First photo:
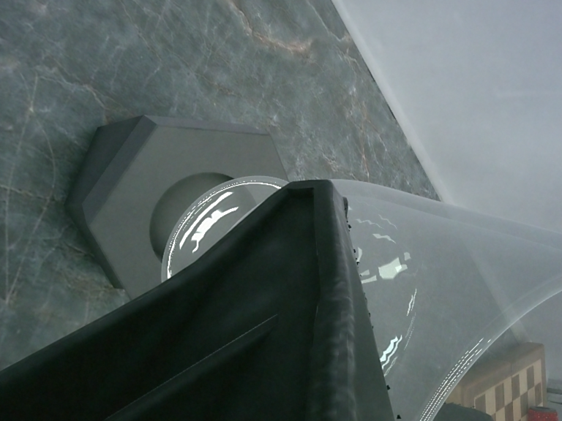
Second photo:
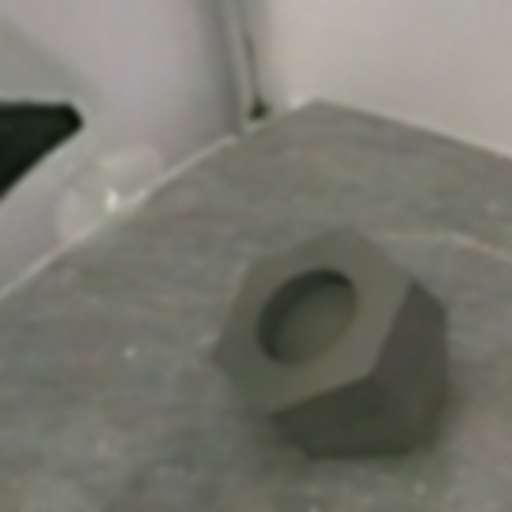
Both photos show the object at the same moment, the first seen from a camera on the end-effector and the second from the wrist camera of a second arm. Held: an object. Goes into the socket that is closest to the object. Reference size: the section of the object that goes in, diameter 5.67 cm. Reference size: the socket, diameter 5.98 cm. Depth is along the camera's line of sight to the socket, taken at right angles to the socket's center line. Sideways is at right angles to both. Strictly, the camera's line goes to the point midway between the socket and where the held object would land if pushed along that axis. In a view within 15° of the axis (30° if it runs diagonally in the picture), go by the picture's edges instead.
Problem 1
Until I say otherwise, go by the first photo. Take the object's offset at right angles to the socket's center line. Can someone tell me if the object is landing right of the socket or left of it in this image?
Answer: It's landing left of it.

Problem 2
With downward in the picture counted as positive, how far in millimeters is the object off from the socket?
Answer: -27.5 mm

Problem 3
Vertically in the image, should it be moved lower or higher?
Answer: Lower

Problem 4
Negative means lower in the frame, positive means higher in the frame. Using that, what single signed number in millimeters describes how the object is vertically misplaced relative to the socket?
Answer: +27.5 mm

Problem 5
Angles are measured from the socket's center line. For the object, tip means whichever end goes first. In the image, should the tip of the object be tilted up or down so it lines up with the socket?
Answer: up

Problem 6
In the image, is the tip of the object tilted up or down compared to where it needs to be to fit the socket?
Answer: down

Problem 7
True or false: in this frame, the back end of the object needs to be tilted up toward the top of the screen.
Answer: False

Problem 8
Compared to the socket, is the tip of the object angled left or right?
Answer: Left.

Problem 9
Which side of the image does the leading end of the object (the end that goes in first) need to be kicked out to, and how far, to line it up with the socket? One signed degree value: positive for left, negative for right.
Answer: -3°
